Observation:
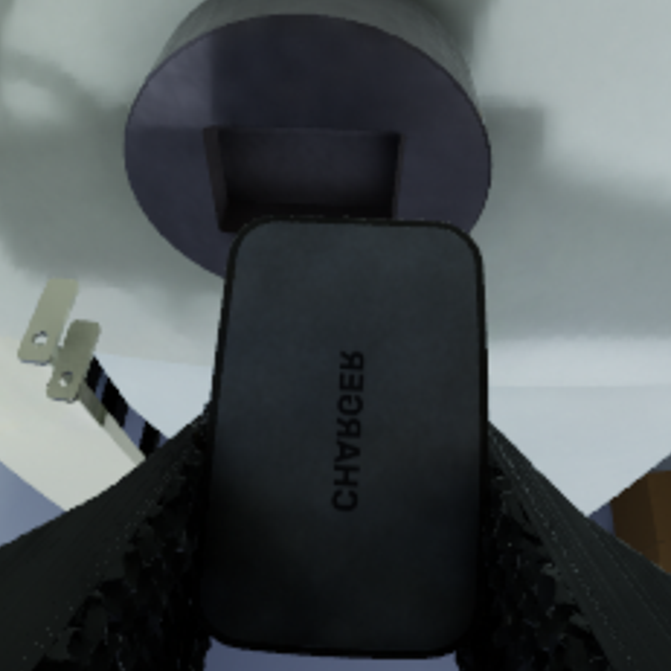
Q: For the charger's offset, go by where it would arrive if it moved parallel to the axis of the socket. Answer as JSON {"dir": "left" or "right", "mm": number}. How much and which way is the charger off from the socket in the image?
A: {"dir": "right", "mm": 11}
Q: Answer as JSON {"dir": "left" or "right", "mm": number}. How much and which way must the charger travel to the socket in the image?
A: {"dir": "left", "mm": 11}
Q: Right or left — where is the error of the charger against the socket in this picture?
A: Right
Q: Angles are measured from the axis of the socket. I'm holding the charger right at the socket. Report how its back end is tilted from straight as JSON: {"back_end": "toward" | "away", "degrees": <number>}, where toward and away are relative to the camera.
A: {"back_end": "away", "degrees": 17}
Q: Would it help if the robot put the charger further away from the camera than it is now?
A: Yes
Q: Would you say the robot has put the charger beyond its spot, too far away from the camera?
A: No
